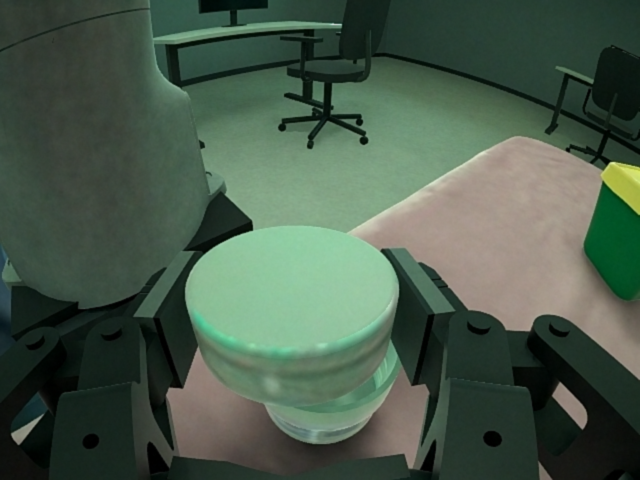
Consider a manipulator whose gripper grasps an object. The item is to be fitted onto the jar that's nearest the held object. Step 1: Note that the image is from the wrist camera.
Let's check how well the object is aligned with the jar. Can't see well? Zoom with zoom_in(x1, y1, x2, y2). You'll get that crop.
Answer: zoom_in(130, 140, 470, 480)
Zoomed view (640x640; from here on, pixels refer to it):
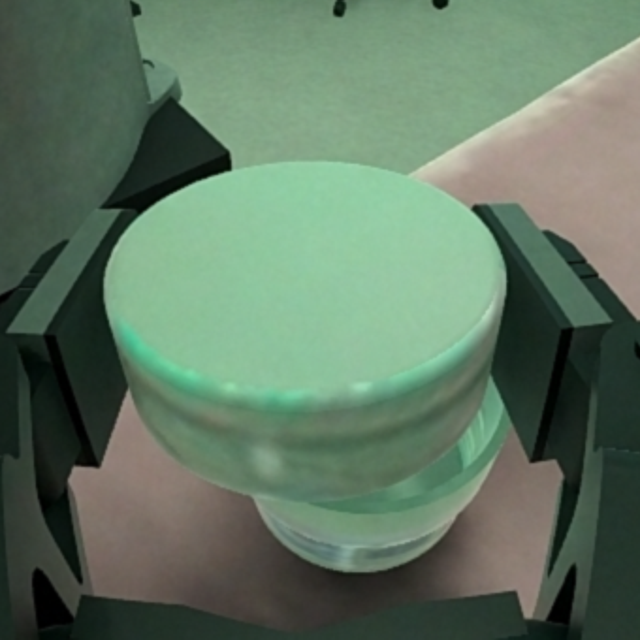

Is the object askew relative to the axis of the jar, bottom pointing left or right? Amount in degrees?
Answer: right, 1°

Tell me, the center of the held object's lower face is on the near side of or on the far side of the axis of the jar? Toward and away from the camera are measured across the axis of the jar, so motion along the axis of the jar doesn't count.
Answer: near side

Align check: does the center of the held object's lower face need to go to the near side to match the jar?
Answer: no

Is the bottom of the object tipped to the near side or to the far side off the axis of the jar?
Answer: near side

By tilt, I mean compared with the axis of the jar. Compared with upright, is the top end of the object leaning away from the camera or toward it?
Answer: away
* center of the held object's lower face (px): (308, 352)
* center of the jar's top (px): (366, 370)
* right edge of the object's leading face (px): (485, 351)
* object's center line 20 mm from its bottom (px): (303, 246)
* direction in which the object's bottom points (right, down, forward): [-0.02, 0.88, 0.48]
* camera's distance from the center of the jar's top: 10.5 cm
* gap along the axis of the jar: 8 mm
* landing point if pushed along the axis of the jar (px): (309, 378)
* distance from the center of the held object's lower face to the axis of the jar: 10 mm
